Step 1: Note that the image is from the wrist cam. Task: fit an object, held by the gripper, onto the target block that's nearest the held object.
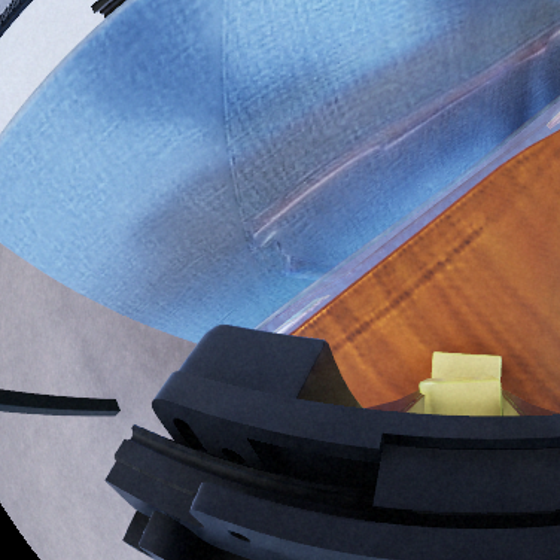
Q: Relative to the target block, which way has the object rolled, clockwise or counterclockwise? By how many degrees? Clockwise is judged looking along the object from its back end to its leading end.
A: 7° counterclockwise
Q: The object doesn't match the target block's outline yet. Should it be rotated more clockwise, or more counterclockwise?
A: It should be rotated more clockwise.
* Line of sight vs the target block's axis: 4°
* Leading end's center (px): [463, 411]
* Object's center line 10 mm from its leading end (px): [463, 415]
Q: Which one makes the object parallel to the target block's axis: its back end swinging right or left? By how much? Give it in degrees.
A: 1° left
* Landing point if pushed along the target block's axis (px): [463, 411]
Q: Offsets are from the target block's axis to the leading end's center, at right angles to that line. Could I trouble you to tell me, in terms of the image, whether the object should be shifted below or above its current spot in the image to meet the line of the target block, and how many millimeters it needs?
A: Above, 11 mm
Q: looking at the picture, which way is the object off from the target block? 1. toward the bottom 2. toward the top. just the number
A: 1
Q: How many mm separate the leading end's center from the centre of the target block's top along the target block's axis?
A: Hard to tell from nearly end-on: about 0 to 12 mm. A side view would help.
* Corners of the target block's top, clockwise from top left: [432, 351], [501, 355], [499, 420], [428, 416]
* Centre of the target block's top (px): [465, 386]
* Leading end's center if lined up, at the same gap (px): [465, 386]
